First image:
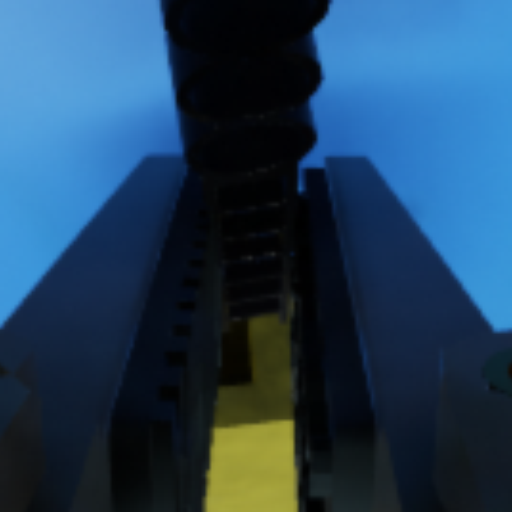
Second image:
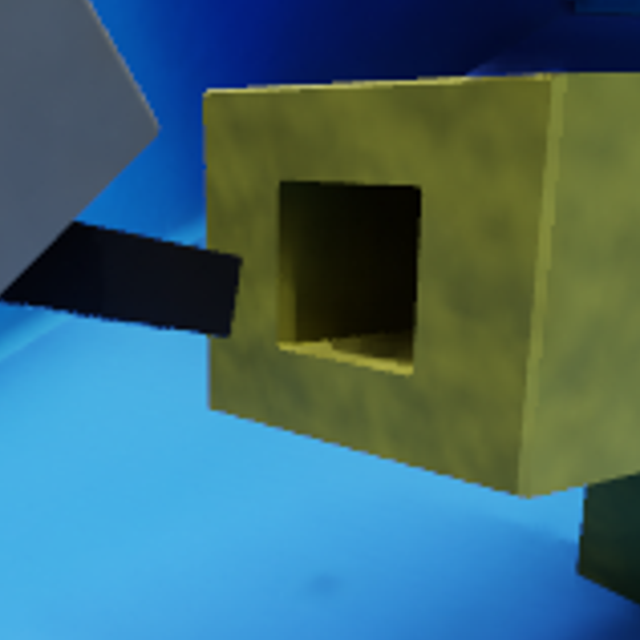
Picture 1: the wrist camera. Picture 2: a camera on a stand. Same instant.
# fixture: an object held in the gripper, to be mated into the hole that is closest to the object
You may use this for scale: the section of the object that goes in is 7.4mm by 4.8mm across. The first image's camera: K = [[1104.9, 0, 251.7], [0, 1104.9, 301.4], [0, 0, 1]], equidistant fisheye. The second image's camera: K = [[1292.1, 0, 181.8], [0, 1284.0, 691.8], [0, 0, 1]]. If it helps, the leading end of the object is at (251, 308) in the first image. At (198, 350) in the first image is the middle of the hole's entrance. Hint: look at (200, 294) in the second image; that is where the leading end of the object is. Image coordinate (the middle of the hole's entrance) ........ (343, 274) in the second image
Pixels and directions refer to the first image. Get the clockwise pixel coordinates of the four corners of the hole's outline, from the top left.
(139, 318), (248, 305), (258, 382), (146, 396)
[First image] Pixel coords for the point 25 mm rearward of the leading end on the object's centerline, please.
(249, 226)
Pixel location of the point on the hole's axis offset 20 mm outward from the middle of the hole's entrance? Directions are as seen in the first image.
(183, 255)
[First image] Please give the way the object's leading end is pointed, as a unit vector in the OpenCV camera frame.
[0.01, 0.30, 0.95]
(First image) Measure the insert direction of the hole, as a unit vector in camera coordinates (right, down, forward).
[0.03, 0.51, 0.86]
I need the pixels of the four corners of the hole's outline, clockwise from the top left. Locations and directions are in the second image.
(277, 179), (422, 186), (413, 376), (276, 348)
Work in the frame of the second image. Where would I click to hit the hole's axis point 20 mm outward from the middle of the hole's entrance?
(48, 306)
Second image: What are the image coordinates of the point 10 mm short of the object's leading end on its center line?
(60, 268)
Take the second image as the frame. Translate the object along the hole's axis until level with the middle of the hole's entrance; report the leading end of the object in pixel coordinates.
(275, 286)
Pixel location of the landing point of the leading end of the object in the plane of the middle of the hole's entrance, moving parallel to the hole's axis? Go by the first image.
(253, 334)
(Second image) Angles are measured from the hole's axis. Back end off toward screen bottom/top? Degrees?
Toward screen top, 13°
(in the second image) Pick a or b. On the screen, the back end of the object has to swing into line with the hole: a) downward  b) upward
a
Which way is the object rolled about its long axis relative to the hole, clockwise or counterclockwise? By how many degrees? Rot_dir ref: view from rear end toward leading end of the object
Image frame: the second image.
counterclockwise, 3°
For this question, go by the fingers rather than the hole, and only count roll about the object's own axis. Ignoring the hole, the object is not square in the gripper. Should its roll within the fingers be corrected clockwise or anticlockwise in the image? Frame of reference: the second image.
Clockwise
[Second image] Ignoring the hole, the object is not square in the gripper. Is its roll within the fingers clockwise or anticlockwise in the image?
Anticlockwise
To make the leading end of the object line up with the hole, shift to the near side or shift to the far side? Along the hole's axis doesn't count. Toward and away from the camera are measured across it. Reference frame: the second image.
near side
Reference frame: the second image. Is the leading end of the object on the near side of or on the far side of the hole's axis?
far side
